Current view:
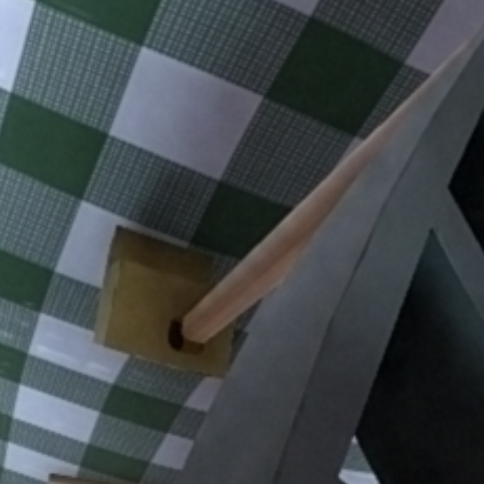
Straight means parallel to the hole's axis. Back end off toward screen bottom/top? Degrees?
Toward screen top, 10.9°
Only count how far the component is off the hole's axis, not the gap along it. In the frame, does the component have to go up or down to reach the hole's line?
It has to go down in the frame.
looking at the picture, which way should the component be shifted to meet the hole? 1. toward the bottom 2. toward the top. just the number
1
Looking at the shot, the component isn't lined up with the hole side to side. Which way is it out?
Right
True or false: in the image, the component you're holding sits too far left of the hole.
False
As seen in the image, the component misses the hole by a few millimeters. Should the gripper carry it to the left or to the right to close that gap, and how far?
To the left, 0.8 mm
